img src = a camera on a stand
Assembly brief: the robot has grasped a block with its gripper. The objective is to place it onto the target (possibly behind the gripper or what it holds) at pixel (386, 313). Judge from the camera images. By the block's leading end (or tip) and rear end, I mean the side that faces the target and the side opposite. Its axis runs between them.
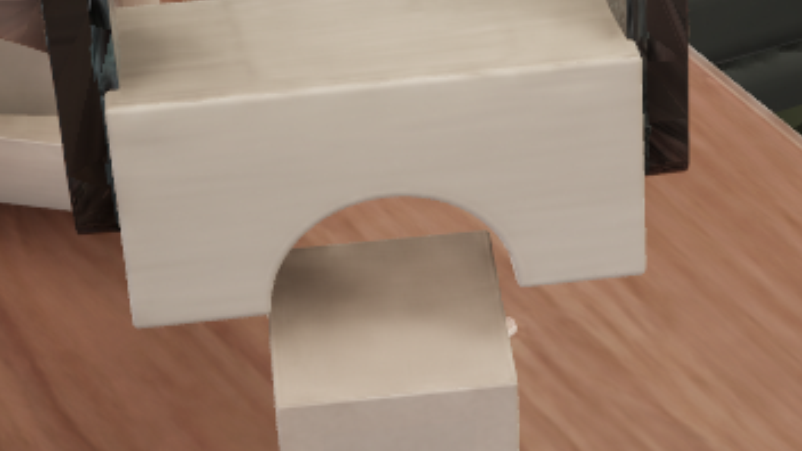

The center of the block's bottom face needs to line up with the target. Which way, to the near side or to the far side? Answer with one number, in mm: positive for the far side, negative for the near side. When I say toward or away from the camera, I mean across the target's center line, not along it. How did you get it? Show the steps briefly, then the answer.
Leading end at (381, 246), target at (386, 313)
Gap along the axis ≈ 6.7 mm
Pushed straight on, it lands at (383, 288)
Its miss has a component of 25.2 px to the far side
Scale that way ≈ 5.23 px/mm
Offset = 25.2 / 5.23 = 4.8 mm
Answer: -4.8
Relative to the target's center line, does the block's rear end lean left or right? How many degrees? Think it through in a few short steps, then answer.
Leading end at (381, 246)
20 mm back along its center line: (369, 97)
If it were straight, that would be at (372, 113)
The difference has a component of 1.9 px left
At about 8.49 px/mm, that's 1.9 / 8.49 = 0.2 mm
Its rear end leans asin(0.2 / 20) = 1° that way, so its leading end points right
Answer: left, 1°
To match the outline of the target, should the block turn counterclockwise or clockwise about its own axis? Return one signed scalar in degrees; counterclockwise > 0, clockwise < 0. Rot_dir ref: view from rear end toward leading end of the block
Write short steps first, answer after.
Across its leading end, its midline runs from (130, 272) to (626, 220)
Matched to the target, that would run from (130, 269) to (627, 223)
So it's rolled about 1° counterclockwise
Answer: -1
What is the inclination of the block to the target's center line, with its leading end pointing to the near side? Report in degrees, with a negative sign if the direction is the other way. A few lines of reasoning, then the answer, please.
Leading end at (381, 246)
20 mm back along its center line: (369, 97)
If it were straight, that would be at (372, 113)
The difference has a component of 18.8 px to the far side
At about 5.0 px/mm, that's 18.8 / 5.0 = 3.8 mm
Its rear end leans asin(3.8 / 20) = 11° that way, so its leading end points to the near side
Answer: 11
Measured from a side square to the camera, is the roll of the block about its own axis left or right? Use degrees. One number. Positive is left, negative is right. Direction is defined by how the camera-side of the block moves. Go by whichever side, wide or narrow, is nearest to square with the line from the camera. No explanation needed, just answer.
-4
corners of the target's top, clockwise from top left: (259, 247), (491, 225), (521, 383), (272, 407)
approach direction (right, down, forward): [0.01, 0.76, 0.65]
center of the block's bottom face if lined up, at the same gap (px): (383, 271)
